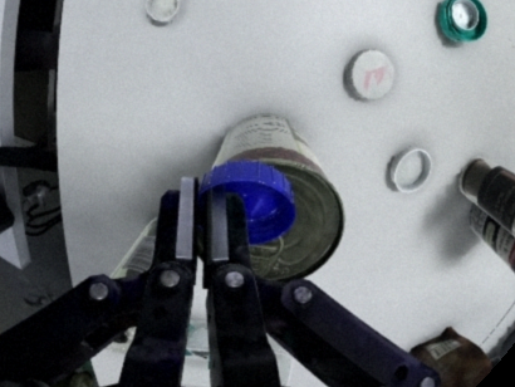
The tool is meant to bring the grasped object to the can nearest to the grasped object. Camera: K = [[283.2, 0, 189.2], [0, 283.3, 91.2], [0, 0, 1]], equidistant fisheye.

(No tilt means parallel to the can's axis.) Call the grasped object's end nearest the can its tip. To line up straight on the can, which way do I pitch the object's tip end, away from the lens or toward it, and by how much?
Away from the lens, 19°
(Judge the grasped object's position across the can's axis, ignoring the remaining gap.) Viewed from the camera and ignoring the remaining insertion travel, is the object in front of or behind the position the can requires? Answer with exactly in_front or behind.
in_front
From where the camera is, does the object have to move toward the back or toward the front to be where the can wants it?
back
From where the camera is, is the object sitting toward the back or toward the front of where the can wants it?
front
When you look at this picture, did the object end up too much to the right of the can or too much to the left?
left
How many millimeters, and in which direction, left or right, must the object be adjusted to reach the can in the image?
10 mm, right
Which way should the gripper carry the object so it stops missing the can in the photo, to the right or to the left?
It should carry it to the right.
